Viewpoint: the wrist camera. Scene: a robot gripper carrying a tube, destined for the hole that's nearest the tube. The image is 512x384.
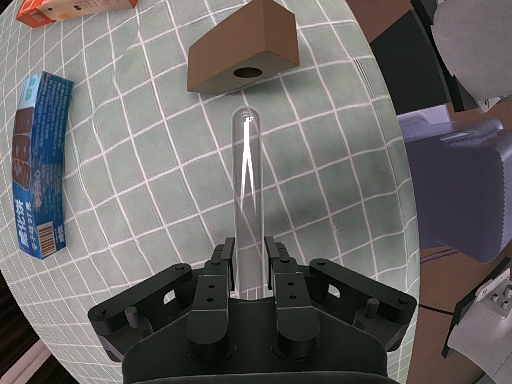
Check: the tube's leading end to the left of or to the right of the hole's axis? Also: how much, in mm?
left, 2 mm
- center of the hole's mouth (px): (247, 72)
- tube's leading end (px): (245, 105)
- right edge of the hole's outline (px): (262, 72)
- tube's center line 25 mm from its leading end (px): (246, 143)
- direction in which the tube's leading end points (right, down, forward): [-0.02, -0.99, -0.15]
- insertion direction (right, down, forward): [-0.03, -0.99, -0.15]
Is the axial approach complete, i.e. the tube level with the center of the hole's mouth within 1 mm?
no
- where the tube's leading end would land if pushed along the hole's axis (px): (245, 70)
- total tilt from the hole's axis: 0 degrees
